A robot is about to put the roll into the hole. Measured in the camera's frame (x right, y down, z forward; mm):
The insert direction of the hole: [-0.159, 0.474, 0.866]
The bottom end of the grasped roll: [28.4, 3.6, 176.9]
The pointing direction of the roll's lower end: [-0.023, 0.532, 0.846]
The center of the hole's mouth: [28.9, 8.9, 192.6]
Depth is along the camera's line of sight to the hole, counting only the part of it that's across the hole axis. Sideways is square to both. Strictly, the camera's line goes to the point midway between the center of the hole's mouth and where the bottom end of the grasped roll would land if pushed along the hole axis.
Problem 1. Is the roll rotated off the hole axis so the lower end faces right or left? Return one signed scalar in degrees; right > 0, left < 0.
8.4
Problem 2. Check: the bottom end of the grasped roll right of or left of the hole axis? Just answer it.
left
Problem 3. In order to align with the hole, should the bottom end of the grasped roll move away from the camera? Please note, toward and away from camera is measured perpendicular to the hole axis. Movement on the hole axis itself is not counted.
yes
